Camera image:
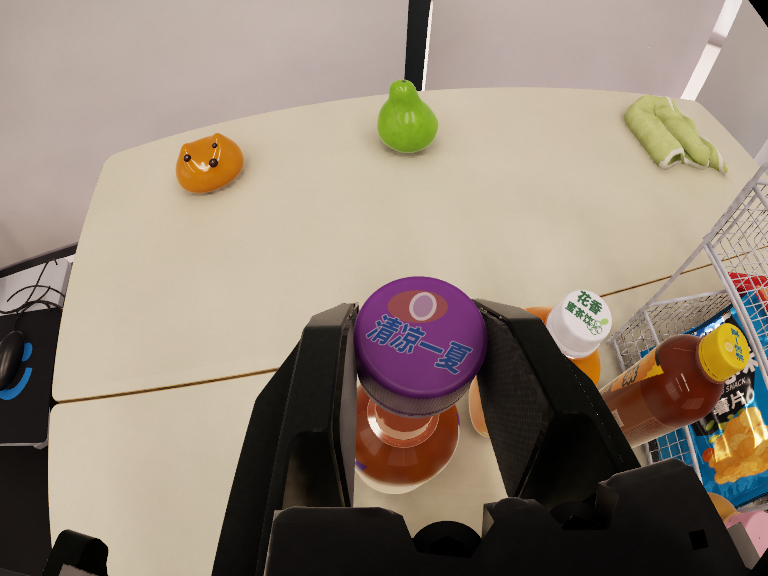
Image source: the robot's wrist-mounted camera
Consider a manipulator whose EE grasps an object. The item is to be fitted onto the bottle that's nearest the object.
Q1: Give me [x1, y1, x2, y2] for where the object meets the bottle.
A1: [300, 240, 570, 510]
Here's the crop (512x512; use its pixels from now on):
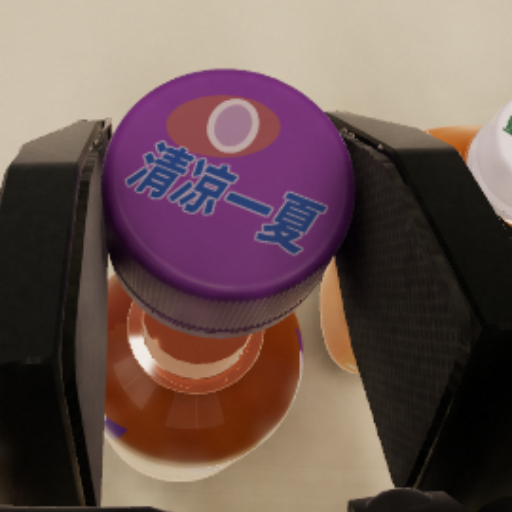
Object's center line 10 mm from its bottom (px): [224, 201]
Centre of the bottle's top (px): [199, 307]
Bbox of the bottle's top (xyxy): [142, 253, 257, 364]

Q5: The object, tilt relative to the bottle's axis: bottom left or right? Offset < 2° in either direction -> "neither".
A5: neither
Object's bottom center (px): [217, 231]

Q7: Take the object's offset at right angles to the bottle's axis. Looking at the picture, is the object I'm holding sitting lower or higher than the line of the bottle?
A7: lower

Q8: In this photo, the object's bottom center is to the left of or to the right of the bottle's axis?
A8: Left
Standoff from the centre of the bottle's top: 59.6 mm
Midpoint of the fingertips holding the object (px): [211, 121]
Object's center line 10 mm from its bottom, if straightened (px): [223, 200]
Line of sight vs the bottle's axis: 15.9°
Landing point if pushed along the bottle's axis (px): [196, 336]
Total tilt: 0.9°
